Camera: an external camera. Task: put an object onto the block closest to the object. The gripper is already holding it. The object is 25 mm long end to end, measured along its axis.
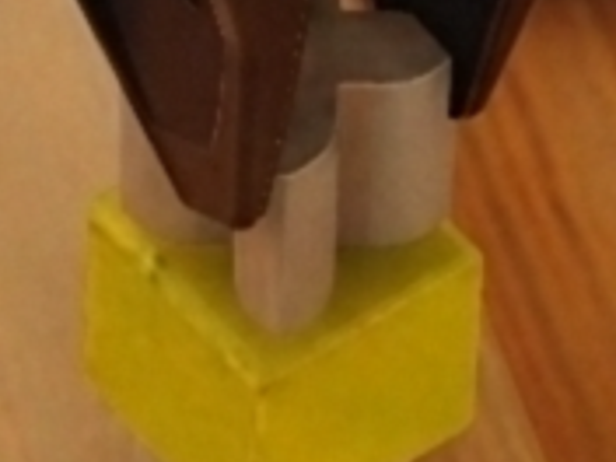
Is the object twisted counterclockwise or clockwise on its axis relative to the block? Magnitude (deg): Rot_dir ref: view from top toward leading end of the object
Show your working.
Across its leading end, its midline runs from (201, 142) to (370, 278)
Matched to the block, that would run from (212, 135) to (359, 285)
So it's rolled about 7° counterclockwise
=> 7° counterclockwise
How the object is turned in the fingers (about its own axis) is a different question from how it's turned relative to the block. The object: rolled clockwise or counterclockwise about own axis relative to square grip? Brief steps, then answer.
Across its leading end, its midline runs from (201, 142) to (370, 278)
Square in the fingers, that would run from (218, 132) to (353, 288)
So it's rolled about 11° counterclockwise
=> Counterclockwise
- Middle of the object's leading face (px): (285, 209)
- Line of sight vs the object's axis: 39°
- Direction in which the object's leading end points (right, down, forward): [-0.01, 0.64, 0.77]
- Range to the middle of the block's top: 62.5 cm
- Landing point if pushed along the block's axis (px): (284, 229)
